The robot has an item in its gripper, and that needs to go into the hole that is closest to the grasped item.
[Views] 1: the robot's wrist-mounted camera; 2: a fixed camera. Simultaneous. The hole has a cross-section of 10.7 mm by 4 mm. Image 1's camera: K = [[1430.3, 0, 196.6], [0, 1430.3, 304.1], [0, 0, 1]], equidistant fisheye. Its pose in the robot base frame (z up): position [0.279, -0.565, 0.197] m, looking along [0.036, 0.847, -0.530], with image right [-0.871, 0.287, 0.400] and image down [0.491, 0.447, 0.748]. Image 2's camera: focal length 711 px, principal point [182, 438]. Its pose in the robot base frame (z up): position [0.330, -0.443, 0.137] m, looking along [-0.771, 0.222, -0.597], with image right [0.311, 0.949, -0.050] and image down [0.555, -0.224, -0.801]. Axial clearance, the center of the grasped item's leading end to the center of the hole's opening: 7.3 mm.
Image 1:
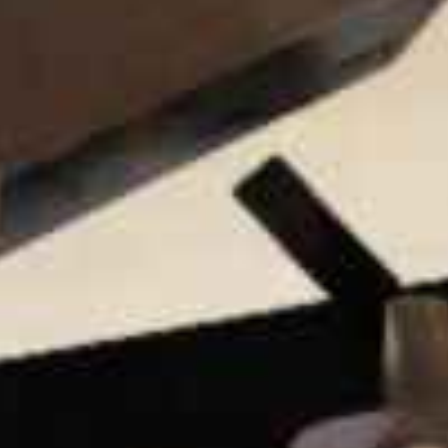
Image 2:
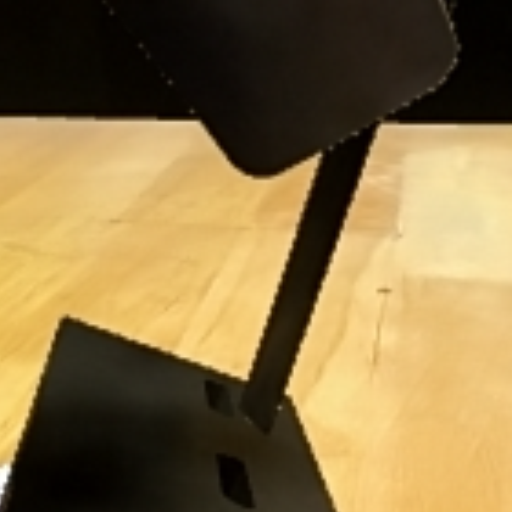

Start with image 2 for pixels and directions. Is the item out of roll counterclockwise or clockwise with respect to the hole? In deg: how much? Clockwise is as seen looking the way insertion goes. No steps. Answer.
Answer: 12° counterclockwise
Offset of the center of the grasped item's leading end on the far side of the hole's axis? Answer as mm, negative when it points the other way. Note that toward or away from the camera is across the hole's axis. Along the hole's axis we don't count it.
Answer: 0
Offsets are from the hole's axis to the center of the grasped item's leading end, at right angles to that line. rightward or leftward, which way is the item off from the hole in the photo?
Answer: leftward
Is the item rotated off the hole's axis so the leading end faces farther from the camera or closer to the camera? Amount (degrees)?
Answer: 11° closer
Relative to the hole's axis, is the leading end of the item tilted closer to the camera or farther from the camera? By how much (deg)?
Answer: 11° closer
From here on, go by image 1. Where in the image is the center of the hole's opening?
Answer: [221, 125]
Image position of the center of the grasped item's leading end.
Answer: [251, 170]
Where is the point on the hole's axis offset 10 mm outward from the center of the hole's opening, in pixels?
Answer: [260, 192]
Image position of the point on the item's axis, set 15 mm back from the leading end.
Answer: [334, 256]
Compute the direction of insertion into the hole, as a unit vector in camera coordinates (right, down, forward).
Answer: [-0.49, -0.87, 0.10]
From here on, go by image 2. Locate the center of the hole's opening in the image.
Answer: [234, 479]
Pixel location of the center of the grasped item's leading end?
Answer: [251, 424]
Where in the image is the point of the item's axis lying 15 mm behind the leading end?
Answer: [295, 290]
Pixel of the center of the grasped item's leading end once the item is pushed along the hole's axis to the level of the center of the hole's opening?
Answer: [225, 476]
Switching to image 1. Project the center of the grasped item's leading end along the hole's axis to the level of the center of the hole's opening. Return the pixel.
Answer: [223, 121]
